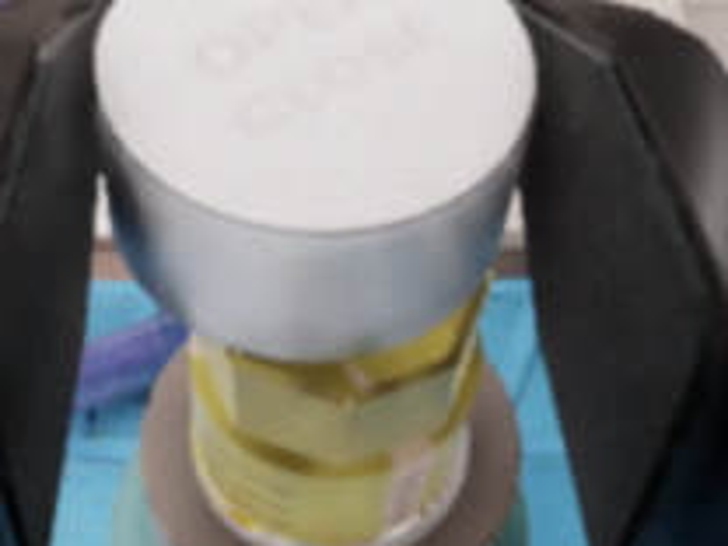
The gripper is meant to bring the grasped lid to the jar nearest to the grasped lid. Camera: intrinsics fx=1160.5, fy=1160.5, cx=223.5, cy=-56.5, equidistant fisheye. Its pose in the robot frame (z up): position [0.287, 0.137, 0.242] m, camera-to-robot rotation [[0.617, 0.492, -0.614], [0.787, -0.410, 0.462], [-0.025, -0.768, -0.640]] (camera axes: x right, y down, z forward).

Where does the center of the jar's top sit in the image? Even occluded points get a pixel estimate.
[343, 275]

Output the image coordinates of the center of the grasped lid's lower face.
[307, 188]

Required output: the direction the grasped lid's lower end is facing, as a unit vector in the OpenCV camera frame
[0.01, 0.77, 0.64]

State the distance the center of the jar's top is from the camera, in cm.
11.9 cm

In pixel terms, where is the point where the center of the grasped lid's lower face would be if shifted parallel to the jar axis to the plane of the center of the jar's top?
[301, 305]

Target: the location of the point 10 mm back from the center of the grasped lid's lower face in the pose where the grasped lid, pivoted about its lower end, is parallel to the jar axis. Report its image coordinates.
[311, 112]

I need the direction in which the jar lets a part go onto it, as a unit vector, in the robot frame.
[0.00, 0.00, -1.00]

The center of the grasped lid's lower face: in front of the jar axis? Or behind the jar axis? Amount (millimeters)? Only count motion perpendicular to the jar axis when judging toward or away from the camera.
4 mm in front

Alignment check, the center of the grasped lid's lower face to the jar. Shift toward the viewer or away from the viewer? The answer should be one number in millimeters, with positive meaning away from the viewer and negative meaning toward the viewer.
4

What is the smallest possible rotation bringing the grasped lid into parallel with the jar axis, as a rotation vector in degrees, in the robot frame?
[0, -1, 0]
